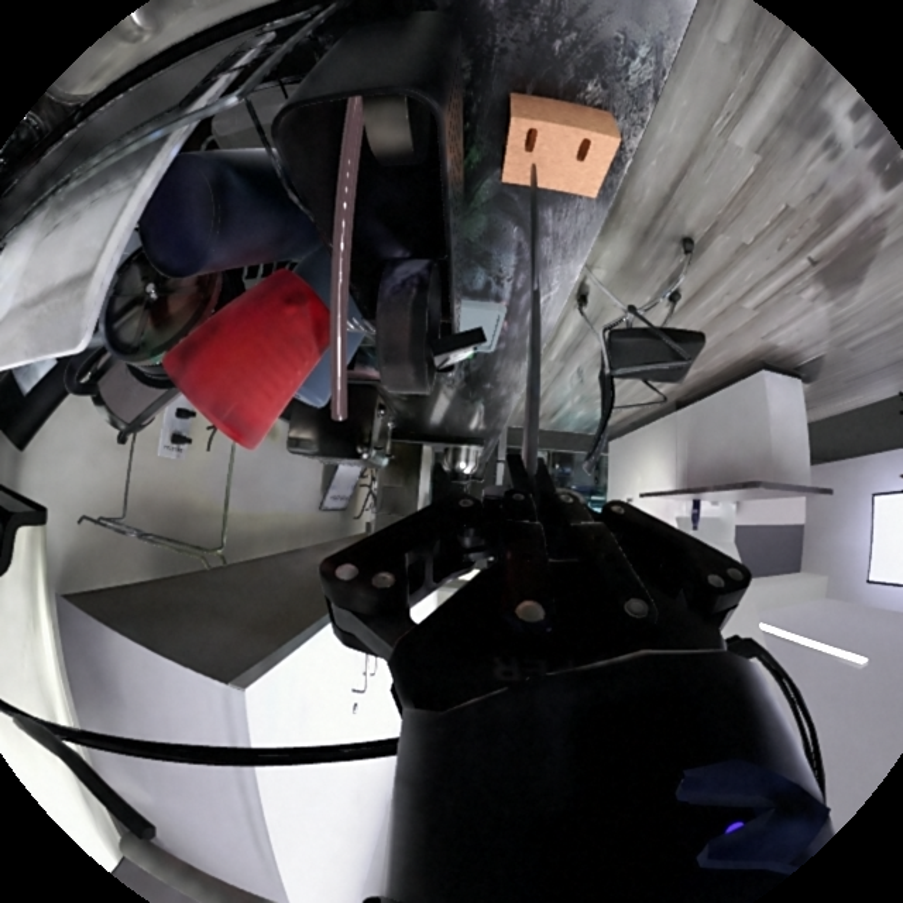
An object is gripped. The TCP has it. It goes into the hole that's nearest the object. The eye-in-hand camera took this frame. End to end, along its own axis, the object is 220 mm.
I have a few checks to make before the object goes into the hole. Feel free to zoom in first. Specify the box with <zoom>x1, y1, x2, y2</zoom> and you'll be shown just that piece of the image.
<zoom>440, 80, 590, 230</zoom>
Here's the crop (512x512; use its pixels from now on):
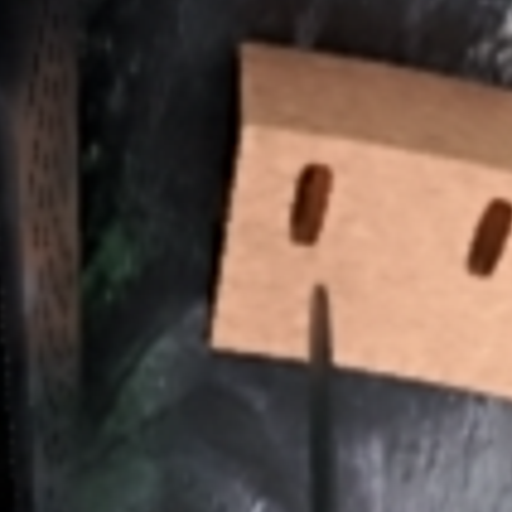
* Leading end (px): (316, 294)
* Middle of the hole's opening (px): (309, 205)
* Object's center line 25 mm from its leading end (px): (320, 377)
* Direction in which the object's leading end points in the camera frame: [0.09, -0.99, 0.13]
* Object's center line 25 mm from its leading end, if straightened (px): (321, 376)
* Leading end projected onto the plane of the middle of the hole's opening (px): (311, 212)

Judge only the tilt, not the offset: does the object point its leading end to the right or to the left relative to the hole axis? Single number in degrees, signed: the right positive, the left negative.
0

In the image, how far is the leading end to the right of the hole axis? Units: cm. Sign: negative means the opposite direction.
0.01
